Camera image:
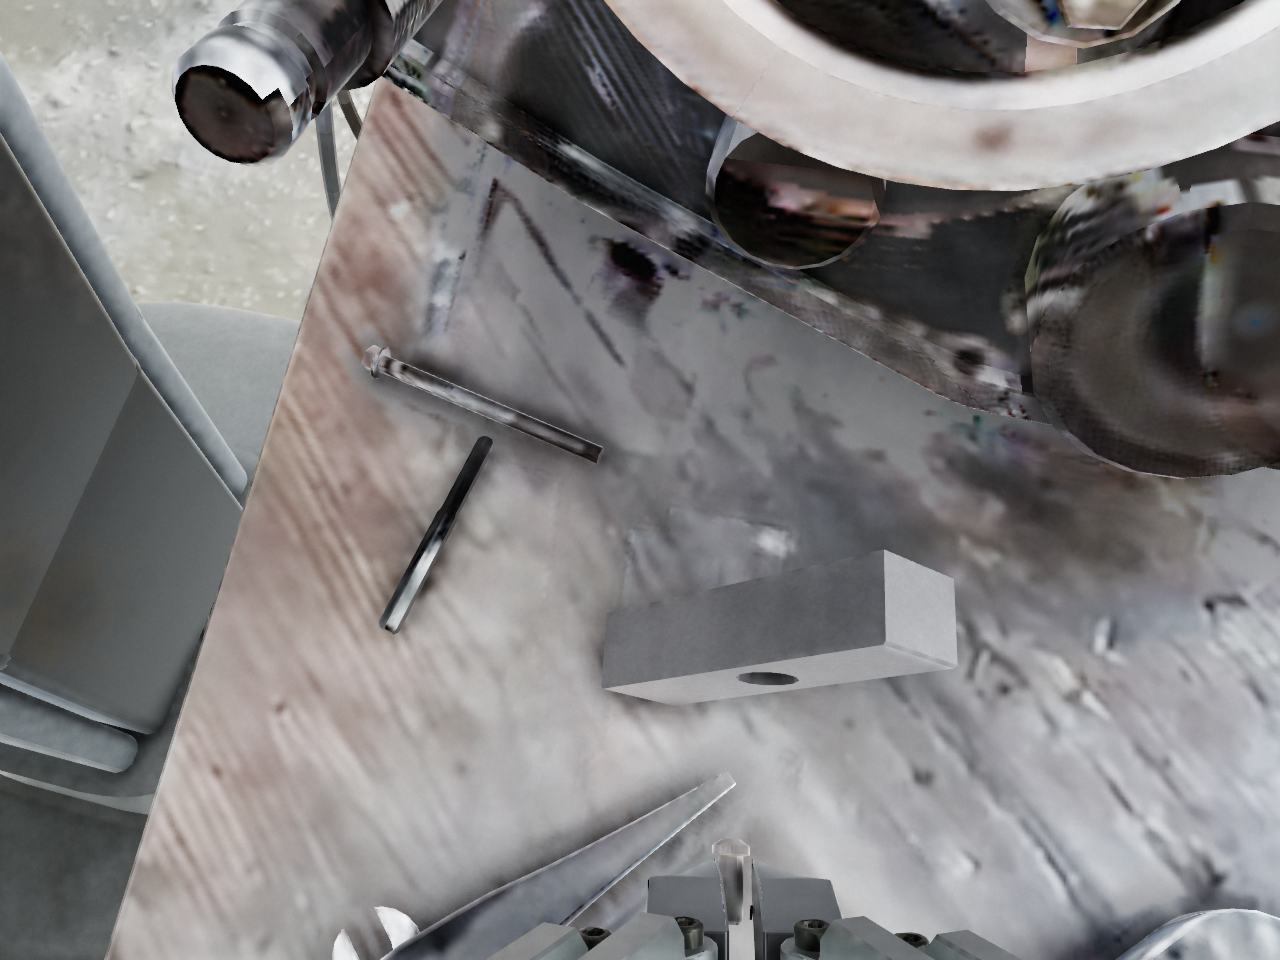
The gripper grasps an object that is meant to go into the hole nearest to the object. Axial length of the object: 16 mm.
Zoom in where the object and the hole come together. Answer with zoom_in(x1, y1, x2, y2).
zoom_in(630, 600, 990, 960)
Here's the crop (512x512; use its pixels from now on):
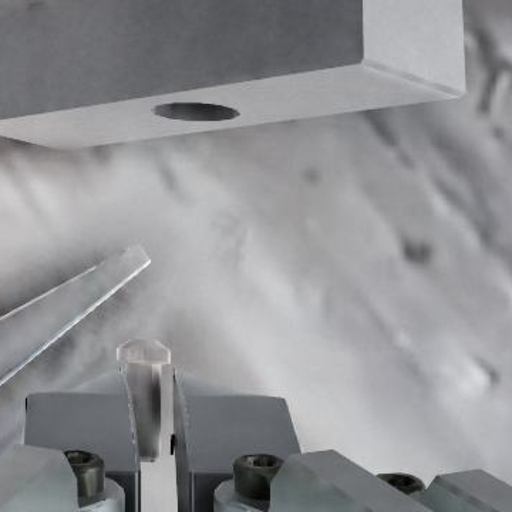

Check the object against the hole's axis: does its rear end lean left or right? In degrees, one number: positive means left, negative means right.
-1.4

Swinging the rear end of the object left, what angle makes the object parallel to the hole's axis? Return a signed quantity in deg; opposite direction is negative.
1.4

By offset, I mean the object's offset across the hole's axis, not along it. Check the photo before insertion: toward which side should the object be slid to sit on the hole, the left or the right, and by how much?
The right, 7 mm

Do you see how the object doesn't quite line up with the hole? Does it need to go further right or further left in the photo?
It needs to go further right.
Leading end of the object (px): x=143, y=340
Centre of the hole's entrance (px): x=195, y=112
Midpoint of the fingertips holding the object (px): x=142, y=388
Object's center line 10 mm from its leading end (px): x=142, y=416
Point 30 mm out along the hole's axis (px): x=190, y=326
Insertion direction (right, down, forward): [0.06, -0.93, 0.37]
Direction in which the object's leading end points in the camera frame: [0.04, -0.93, 0.36]
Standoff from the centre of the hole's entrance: 32 mm
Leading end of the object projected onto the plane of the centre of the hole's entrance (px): x=150, y=113
